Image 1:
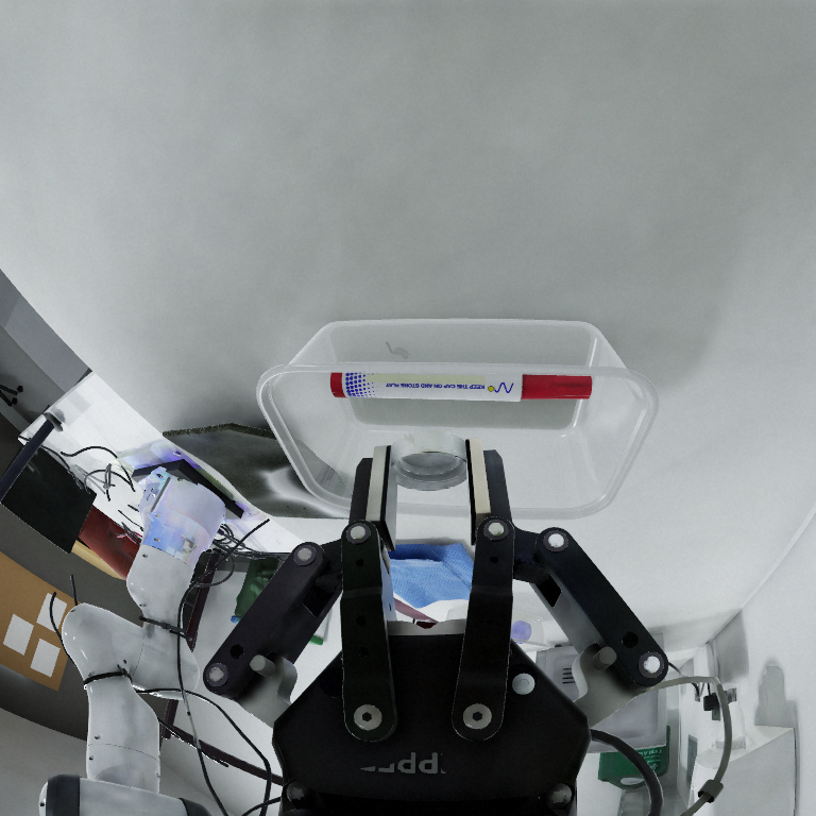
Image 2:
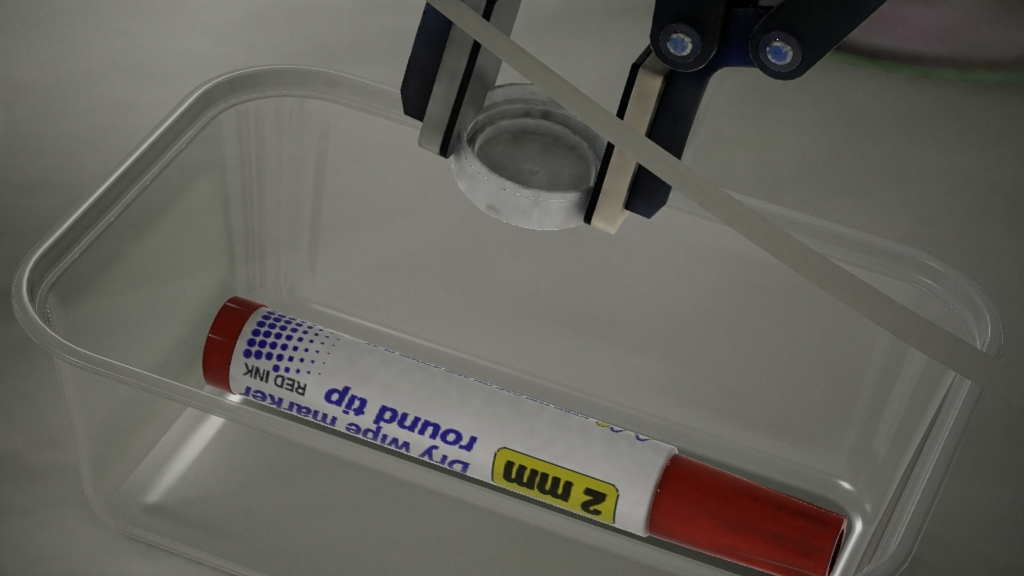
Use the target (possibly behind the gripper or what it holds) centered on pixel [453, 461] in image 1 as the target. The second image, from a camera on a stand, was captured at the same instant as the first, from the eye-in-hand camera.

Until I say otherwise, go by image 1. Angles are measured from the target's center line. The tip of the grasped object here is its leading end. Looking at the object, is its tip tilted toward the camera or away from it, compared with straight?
toward
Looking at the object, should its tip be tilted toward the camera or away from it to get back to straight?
away
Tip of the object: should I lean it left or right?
Right.
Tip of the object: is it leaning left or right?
Left.
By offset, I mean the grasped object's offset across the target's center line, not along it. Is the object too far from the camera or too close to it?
Too close to the camera, by 22.1 mm.
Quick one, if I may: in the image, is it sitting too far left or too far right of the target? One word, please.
left
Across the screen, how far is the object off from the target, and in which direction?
10.9 mm to the left
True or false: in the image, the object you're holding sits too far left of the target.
True
